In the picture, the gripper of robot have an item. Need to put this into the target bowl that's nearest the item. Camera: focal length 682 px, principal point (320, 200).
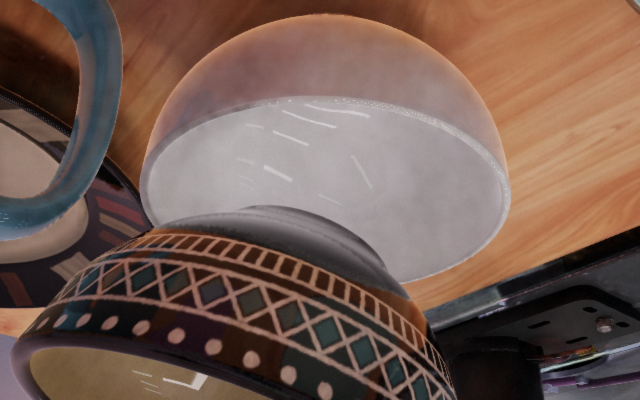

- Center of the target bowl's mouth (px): (323, 216)
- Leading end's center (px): (302, 262)
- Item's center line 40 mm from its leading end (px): (254, 386)
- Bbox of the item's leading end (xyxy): [216, 202, 393, 312]
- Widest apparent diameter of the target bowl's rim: 353 px
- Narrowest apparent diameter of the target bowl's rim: 184 px
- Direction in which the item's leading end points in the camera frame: [0.30, -0.75, 0.58]
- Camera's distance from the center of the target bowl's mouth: 22.1 cm
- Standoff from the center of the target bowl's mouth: 22 mm
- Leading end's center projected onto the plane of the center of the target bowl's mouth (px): (306, 199)
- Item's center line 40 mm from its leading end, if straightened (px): (295, 398)
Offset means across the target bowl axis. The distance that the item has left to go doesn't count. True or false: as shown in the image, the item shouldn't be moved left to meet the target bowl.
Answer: True
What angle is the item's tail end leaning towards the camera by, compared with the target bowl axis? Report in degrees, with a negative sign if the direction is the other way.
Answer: 5
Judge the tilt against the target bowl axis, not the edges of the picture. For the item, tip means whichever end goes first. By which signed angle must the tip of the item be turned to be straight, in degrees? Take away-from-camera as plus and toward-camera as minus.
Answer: -5°
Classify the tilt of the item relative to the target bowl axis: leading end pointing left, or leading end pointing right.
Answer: Right
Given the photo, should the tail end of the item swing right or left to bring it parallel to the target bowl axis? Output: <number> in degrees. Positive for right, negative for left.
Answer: 16
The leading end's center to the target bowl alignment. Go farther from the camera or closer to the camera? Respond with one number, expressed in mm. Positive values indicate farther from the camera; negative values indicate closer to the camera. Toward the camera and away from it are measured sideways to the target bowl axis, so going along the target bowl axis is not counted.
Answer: 10
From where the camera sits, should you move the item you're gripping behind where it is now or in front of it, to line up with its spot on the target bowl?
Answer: Behind
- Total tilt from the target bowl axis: 17°
